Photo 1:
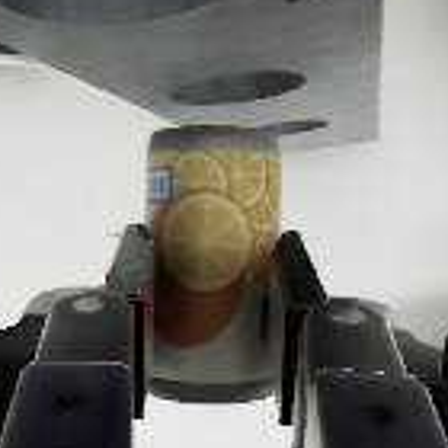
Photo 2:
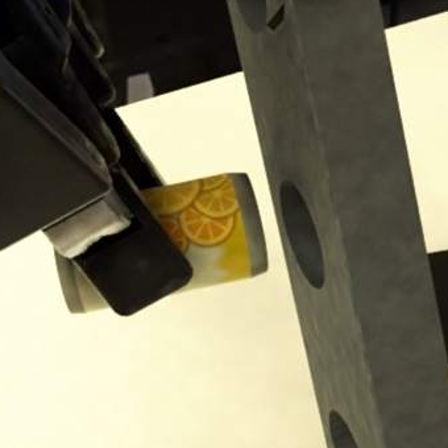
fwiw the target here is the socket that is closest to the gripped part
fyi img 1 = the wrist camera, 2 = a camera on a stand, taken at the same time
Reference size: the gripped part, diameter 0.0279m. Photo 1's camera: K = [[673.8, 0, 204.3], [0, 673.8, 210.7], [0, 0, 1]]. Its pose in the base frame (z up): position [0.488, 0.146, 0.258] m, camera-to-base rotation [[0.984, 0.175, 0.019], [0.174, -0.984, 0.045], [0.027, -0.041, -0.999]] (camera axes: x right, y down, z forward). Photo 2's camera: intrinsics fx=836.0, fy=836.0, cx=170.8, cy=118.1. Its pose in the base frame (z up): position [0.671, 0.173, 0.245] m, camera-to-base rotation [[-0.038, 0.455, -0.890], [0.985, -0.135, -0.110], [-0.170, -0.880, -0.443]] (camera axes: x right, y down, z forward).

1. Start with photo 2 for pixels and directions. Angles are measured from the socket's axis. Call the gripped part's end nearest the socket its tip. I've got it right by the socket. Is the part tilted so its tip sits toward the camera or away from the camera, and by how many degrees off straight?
Tip toward the camera, 6°
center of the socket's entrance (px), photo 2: [301, 233]
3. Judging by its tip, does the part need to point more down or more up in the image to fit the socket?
up
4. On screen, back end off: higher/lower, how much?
Higher, 5°
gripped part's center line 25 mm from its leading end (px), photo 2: [161, 241]
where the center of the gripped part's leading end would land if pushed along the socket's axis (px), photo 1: [208, 89]
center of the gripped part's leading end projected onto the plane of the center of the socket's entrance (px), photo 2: [290, 211]
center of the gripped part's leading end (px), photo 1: [214, 135]
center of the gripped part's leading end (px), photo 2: [256, 221]
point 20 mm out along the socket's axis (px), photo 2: [227, 256]
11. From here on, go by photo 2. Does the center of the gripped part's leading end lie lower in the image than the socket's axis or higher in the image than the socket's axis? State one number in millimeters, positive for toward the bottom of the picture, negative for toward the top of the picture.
-6.2
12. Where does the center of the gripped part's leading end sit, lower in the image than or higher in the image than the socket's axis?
higher
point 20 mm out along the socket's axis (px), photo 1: [248, 184]
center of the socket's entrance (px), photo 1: [237, 89]
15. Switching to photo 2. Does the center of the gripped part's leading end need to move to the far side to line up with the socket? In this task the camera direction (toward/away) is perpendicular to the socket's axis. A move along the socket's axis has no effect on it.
no
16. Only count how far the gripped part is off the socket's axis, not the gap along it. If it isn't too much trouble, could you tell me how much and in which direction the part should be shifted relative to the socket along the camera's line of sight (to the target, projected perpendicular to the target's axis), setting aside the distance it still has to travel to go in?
3.1 mm toward the camera
